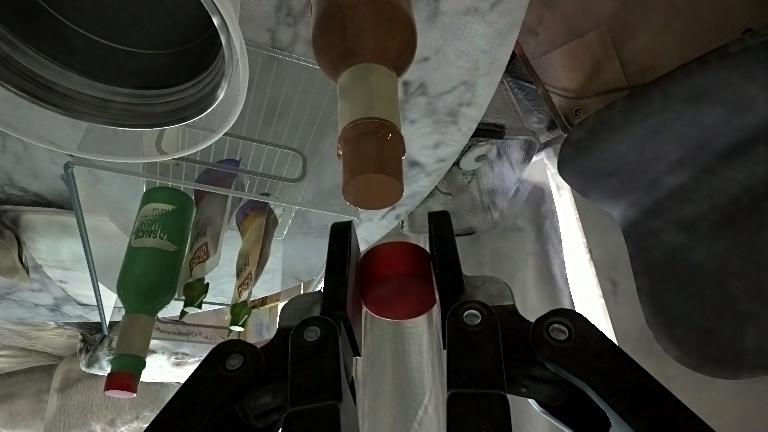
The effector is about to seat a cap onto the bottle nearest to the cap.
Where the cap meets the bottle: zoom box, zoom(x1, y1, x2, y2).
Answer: zoom(260, 130, 510, 380)
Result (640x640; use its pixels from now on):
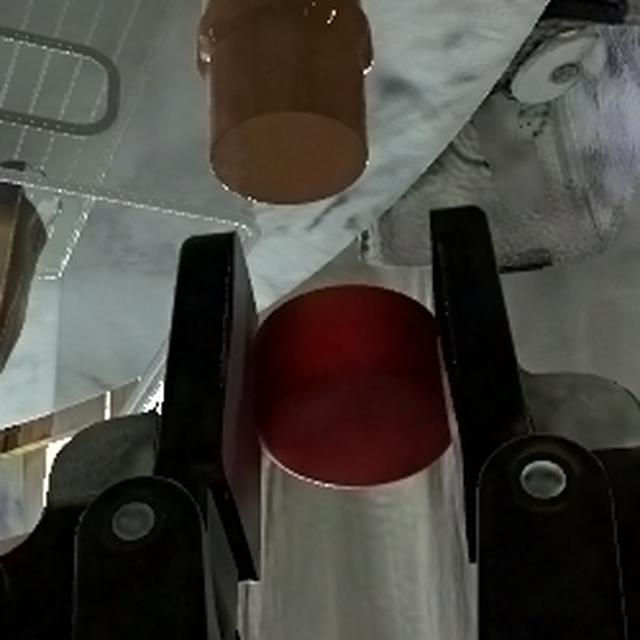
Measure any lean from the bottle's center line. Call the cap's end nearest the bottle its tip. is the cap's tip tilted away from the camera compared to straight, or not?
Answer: yes
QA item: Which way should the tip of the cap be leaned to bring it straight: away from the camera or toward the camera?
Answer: The tip should be leaned 12° toward the camera.
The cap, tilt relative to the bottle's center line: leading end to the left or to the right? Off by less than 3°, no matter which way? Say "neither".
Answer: neither
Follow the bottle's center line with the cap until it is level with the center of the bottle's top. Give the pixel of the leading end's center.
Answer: (339, 149)
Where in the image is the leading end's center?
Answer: (349, 351)
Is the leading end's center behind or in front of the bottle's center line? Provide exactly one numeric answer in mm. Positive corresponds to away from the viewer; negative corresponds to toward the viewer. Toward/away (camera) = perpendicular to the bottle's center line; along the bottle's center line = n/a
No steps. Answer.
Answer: -2
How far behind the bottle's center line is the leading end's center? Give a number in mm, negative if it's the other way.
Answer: -2
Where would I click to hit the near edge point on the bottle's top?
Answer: (285, 111)
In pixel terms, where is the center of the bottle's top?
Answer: (288, 161)
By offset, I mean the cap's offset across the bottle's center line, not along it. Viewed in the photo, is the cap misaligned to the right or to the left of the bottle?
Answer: Right
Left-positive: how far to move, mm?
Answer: 7 mm
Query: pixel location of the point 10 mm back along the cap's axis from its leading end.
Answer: (351, 417)
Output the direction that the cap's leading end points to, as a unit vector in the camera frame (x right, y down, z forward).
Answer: [-0.01, -0.71, 0.70]
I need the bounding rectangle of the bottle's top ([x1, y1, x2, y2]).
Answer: [208, 111, 368, 205]
